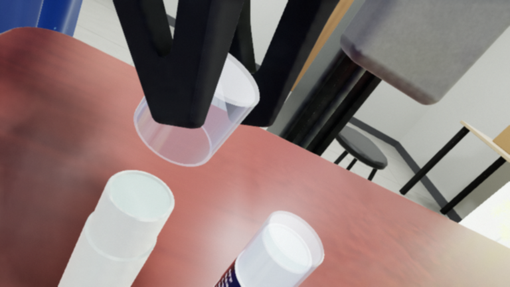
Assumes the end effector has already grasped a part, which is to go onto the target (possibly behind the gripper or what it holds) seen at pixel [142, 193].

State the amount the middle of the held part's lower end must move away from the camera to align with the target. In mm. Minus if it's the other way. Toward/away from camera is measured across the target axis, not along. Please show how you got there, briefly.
Leading end at (175, 132), target at (142, 193)
Gap along the axis ≈ 26.3 mm
Pushed straight on, it lands at (143, 194)
Its miss has a component of 0.1 px towards the camera
Scale that way ≈ 2.15 px/mm
Offset = 0.1 / 2.15 = 0.0 mm
So: 0.0
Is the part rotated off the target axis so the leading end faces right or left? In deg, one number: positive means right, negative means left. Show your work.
Leading end at (175, 132)
10 mm back along its center line: (192, 109)
If it were straight, that would be at (189, 105)
The difference has a component of 4.3 px right
At about 3.7 px/mm, that's 4.3 / 3.7 = 1.2 mm
Its upper end leans asin(1.2 / 10) = 7° that way, so its leading end points left
So: -7
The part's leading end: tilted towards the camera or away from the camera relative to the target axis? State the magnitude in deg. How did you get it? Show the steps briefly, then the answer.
Leading end at (175, 132)
10 mm back along its center line: (192, 109)
If it were straight, that would be at (189, 105)
The difference has a component of 1.8 px towards the camera
At about 1.58 px/mm, that's 1.8 / 1.58 = 1.1 mm
Its upper end leans asin(1.1 / 10) = 6° that way, so its leading end points away from the camera
So: 6 degrees away
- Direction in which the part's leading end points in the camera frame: [-0.59, 0.63, 0.50]
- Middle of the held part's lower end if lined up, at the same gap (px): (174, 131)
